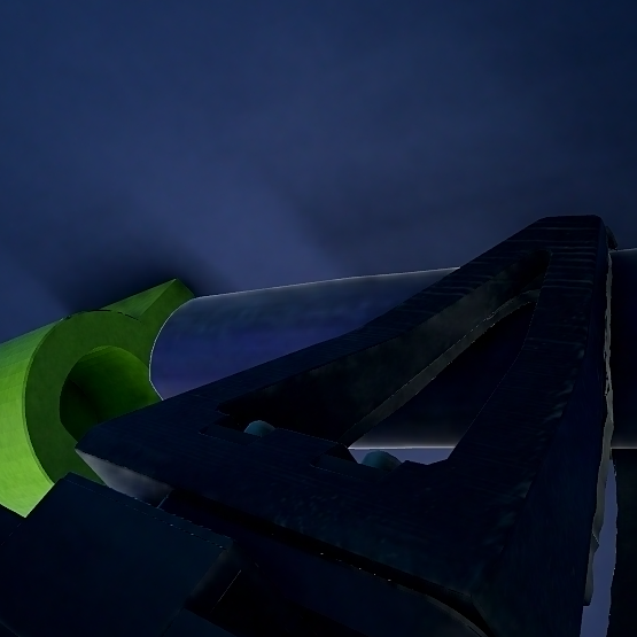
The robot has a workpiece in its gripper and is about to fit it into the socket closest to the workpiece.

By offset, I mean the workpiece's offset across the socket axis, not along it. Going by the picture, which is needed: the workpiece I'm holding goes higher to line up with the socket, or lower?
lower

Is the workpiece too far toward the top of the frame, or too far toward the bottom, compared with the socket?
Too far toward the top

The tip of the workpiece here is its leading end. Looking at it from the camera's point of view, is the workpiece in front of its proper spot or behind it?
front

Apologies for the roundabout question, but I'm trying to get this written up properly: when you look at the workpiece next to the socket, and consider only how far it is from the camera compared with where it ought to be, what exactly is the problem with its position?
It's too close to the camera

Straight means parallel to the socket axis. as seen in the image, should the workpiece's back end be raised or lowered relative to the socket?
it should be raised.

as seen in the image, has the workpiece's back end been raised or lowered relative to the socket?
it's been lowered.
